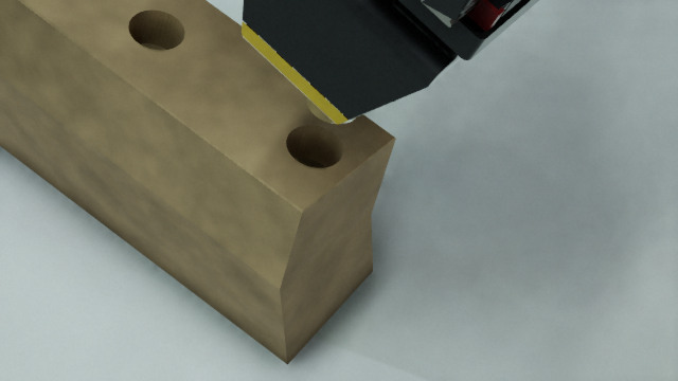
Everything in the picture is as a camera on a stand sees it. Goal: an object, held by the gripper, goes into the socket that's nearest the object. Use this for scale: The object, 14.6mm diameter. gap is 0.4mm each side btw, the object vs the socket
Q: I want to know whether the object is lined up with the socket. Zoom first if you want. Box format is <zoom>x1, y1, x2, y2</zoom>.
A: <zoom>240, 30, 390, 180</zoom>
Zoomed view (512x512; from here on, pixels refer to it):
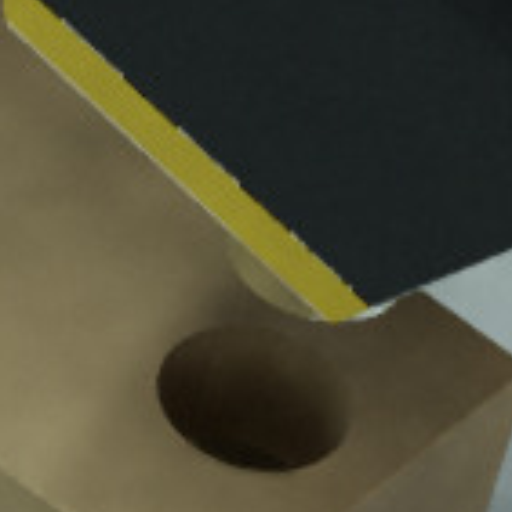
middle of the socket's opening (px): (255, 398)
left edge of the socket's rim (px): (158, 370)
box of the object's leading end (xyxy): [225, 190, 410, 326]
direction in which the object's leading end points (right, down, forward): [-0.21, 0.67, 0.71]
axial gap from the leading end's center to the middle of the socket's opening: 9 mm
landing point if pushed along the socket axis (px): (294, 337)
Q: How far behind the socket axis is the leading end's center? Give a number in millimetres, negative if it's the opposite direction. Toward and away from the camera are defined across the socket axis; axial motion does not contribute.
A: 8
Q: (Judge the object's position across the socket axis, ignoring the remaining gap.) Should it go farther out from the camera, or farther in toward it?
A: Farther in toward the camera, 8 mm.
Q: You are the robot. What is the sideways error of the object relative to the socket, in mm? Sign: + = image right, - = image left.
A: +2 mm
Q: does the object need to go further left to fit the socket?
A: yes
